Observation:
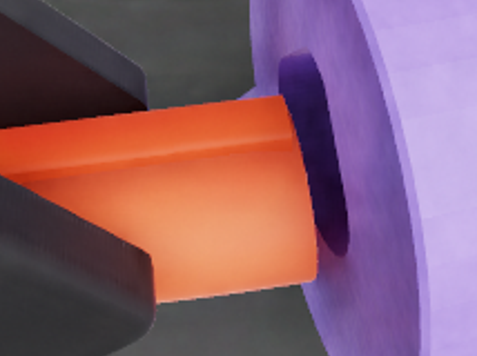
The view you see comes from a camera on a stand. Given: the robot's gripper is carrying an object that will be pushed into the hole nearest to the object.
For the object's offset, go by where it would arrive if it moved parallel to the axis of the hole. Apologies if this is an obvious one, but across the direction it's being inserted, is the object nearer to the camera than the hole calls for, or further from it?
further

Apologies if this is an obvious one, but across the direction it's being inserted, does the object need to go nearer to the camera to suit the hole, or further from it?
nearer

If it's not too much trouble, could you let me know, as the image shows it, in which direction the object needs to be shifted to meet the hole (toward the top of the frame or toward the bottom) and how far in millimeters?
Toward the top of the frame, 3.3 mm

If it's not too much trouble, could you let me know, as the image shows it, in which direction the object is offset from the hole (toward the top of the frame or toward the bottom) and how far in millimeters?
Toward the bottom of the frame, 3.3 mm

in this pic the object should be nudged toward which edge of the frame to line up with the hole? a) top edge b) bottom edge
a

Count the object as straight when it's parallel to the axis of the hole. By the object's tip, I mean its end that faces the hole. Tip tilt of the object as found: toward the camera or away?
As found, the tip is tilted 4° toward the camera.

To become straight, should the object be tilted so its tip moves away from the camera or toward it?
It should be tilted so its tip moves away from the camera.

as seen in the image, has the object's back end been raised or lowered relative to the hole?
it's been raised.

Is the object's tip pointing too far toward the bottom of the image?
Yes
